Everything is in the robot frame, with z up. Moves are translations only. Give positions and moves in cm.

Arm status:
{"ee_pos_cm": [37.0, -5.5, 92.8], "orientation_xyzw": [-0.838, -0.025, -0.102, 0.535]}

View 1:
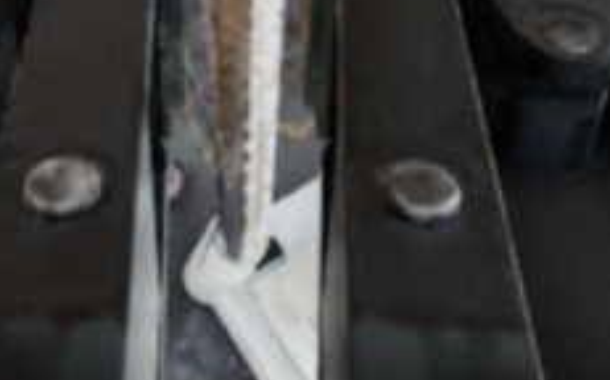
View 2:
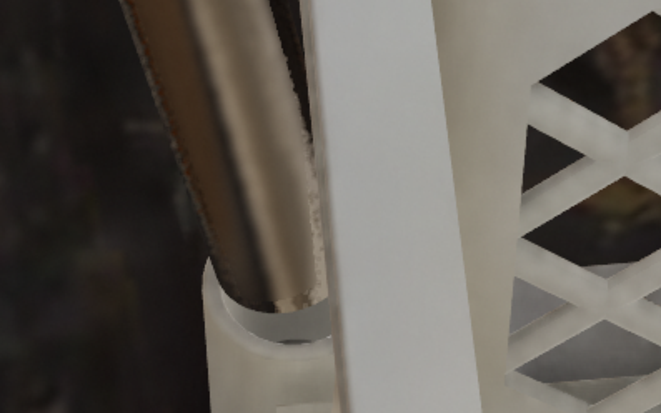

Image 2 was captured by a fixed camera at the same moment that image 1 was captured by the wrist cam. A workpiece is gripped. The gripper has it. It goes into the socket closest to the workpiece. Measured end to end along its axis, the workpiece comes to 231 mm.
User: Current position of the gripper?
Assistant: [37.0, -5.5, 92.8]

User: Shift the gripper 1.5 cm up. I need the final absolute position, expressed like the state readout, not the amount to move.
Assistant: [37.0, -5.5, 94.3]
